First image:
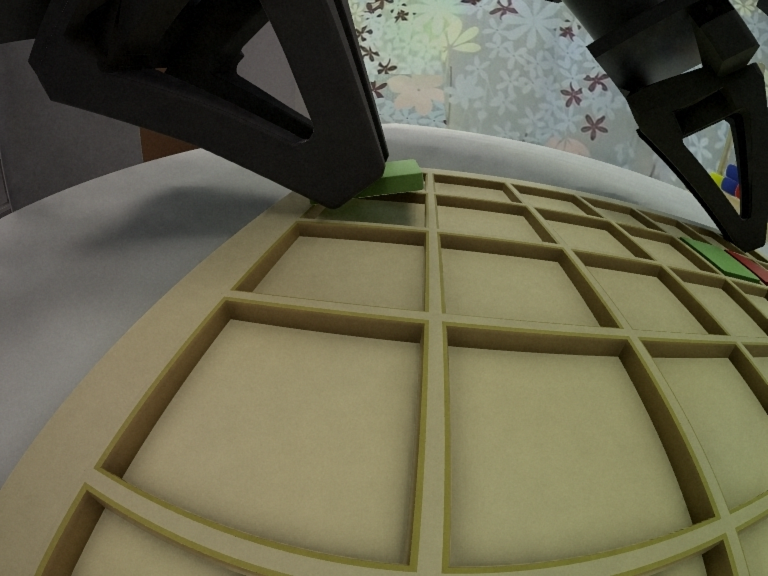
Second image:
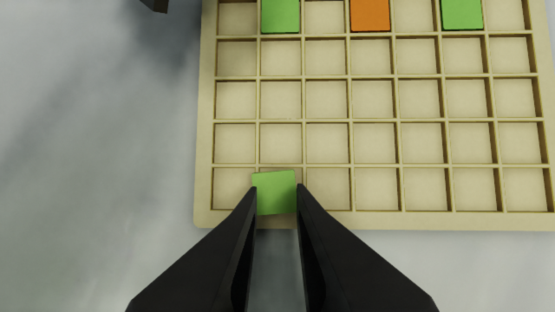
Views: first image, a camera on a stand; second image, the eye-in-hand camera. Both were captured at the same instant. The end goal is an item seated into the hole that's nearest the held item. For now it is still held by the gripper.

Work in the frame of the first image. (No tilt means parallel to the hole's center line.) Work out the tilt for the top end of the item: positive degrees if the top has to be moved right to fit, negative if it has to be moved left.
+10°

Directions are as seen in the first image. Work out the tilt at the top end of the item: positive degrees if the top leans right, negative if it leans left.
-10°

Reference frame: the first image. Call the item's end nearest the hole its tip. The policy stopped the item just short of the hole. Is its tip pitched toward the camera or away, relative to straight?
Its tip is pitched toward the camera.

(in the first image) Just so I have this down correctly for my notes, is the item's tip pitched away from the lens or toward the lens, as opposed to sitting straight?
Toward

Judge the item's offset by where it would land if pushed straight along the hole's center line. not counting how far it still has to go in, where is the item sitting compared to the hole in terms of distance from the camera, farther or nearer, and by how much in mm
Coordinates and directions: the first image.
farther, 3.3 mm

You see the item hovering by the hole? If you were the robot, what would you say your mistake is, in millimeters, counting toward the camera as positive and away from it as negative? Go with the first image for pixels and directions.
-3.3 mm

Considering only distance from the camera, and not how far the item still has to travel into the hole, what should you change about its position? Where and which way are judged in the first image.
Move it closer to the camera

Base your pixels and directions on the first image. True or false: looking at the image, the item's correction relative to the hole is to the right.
True

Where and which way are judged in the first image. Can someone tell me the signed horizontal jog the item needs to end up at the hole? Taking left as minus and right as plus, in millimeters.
+0.8 mm

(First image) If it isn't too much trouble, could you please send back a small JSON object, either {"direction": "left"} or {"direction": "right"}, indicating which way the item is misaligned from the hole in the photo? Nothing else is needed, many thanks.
{"direction": "left"}
